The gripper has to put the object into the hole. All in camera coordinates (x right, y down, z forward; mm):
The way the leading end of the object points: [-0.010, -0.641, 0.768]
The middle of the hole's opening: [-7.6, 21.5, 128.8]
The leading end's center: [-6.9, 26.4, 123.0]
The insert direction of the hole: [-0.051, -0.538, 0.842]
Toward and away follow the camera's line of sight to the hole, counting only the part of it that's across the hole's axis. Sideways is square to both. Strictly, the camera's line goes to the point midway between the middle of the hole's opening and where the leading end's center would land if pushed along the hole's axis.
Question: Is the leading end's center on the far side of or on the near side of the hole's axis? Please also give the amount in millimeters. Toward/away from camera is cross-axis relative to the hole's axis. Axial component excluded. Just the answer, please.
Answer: 0.9 mm to the far side

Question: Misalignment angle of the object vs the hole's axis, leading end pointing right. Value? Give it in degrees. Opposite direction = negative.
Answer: 2

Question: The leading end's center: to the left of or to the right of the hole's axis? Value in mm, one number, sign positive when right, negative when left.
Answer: 0.3

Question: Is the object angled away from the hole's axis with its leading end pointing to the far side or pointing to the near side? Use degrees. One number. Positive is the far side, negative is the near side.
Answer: -7
